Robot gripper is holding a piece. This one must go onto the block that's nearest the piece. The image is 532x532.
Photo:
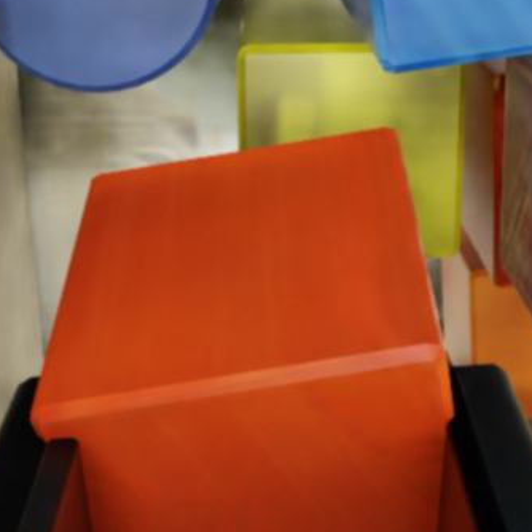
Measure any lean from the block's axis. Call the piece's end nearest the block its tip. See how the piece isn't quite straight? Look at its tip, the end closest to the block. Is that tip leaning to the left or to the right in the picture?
Right
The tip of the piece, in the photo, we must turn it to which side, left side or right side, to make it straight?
left
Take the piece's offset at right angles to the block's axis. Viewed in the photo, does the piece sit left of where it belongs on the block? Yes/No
Yes
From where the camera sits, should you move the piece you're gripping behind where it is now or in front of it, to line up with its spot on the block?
In front
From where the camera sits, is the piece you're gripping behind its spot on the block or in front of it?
Behind
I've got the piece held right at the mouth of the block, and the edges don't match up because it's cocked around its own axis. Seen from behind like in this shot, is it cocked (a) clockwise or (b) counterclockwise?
b
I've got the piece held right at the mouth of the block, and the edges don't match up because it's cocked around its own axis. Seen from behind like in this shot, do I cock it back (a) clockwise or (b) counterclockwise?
a
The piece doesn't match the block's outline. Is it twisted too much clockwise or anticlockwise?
anticlockwise
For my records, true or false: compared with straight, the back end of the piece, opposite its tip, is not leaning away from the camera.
False
